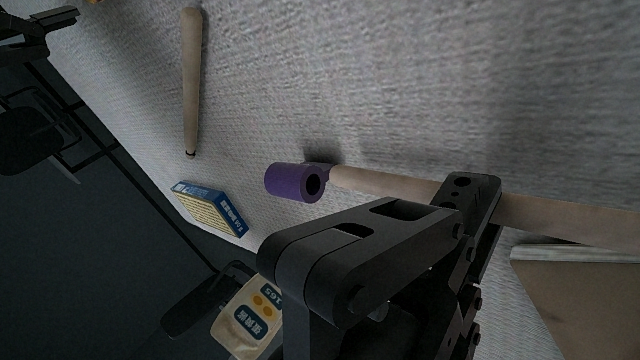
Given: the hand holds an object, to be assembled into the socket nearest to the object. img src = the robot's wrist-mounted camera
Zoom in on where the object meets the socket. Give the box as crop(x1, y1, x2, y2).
crop(270, 120, 420, 270)
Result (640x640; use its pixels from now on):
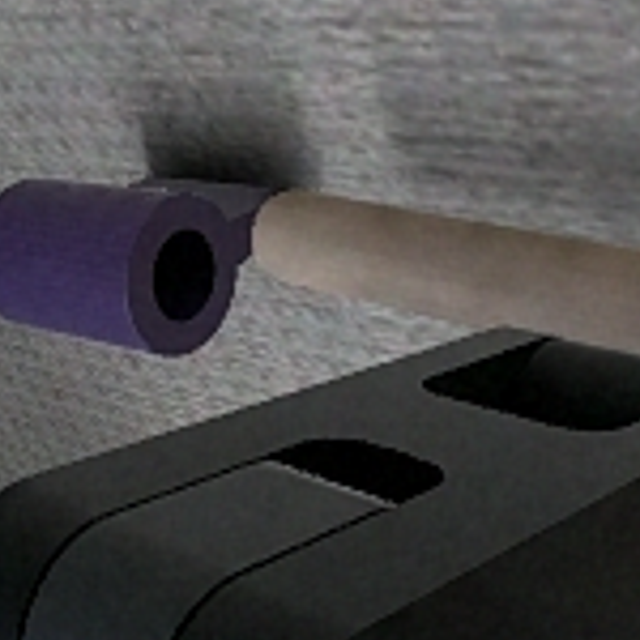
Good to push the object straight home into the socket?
Not yet. Tilt the object's rear end 3° toward the top of the picture and 4° to the far side, pivoting on its leading end. Shift the object 9.4 mm toward the bottom of the picture and 2.4 mm to the far side. Then slide it straight in.
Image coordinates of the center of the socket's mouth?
(184, 275)
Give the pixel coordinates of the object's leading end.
(272, 231)
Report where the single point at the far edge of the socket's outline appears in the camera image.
(215, 279)
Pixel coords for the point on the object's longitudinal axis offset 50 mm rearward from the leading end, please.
(543, 281)
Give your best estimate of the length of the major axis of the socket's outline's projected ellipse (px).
94 px
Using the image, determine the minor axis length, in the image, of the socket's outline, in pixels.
62 px
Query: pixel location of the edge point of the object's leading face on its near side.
(246, 227)
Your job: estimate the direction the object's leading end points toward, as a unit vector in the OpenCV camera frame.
[-0.69, -0.15, 0.71]
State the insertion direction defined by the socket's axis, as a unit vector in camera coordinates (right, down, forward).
[-0.75, -0.11, 0.66]
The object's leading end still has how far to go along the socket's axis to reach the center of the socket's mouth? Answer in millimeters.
19.9 mm
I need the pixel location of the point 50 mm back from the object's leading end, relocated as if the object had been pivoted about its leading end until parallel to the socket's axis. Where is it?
(559, 265)
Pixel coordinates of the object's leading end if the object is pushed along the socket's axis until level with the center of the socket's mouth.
(183, 220)
